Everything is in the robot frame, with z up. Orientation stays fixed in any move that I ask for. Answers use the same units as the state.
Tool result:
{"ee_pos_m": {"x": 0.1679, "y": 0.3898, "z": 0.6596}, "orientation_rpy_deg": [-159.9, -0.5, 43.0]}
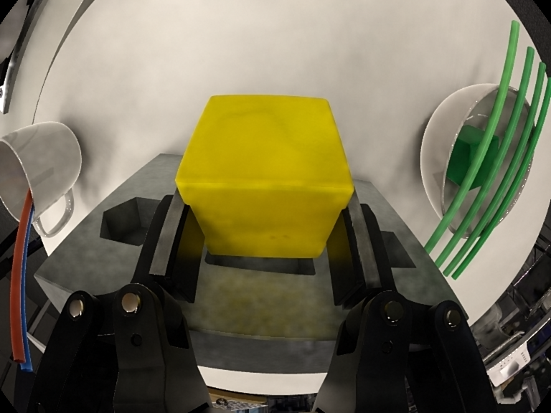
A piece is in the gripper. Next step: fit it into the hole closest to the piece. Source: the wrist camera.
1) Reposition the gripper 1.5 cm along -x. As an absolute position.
{"x": 0.1529, "y": 0.3898, "z": 0.6596}
